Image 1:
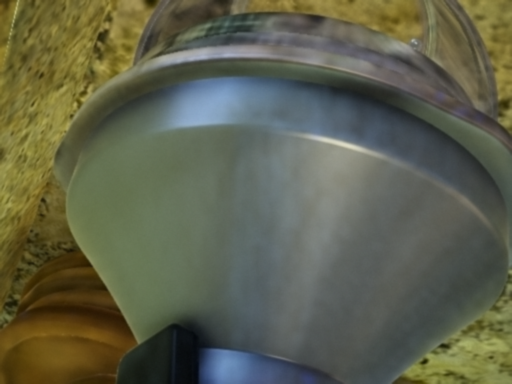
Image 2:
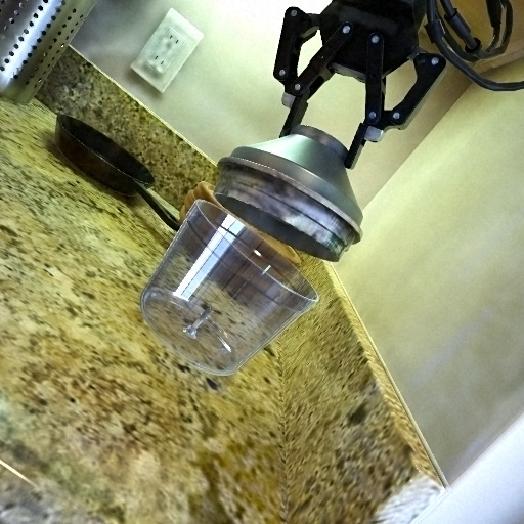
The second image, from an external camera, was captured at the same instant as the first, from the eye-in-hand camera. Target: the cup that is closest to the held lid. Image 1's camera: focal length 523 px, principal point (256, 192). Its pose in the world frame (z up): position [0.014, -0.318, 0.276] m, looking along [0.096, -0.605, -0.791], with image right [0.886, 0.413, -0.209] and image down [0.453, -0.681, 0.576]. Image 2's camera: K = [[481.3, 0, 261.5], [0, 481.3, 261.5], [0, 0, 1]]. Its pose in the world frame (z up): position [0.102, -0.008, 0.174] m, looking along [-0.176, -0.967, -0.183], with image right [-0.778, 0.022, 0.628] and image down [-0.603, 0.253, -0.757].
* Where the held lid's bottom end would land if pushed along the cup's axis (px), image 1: (302, 131)
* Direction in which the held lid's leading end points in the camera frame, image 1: [0.18, -0.80, 0.57]
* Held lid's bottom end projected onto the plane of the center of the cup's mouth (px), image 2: (258, 249)

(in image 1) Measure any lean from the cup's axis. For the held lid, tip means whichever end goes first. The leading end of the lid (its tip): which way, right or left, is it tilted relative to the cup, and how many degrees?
Left, 5°

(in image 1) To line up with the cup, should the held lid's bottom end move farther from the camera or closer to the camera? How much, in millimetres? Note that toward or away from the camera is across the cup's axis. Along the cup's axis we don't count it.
Farther, 0.3 mm
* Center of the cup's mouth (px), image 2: (258, 249)
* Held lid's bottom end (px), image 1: (293, 163)
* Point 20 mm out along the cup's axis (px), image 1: (293, 159)
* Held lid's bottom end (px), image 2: (274, 229)
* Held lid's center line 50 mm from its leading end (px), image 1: (269, 298)
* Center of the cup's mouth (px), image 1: (301, 131)

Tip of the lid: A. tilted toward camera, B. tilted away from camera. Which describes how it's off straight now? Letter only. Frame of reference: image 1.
A
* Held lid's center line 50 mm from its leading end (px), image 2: (302, 178)
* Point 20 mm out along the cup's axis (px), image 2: (273, 231)
